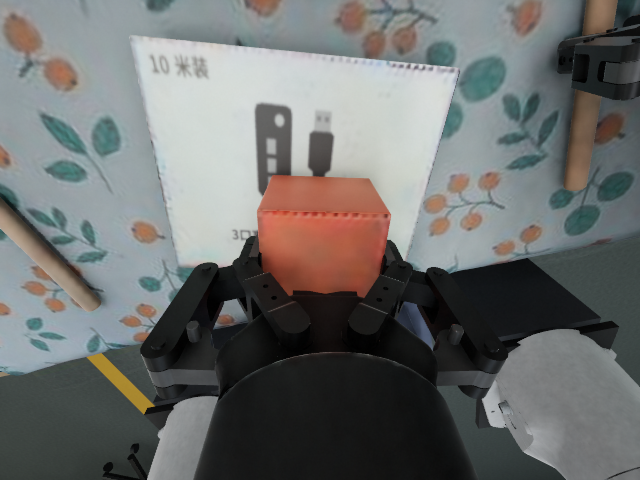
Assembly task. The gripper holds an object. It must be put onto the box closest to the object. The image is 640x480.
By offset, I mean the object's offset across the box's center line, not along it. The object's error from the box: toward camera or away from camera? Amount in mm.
Away from camera, 27.3 mm.
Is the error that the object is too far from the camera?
Yes
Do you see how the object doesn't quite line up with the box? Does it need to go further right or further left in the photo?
It needs to go further left.
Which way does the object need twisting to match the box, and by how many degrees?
Clockwise, 2°
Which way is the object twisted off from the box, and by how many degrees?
Counterclockwise, 2°
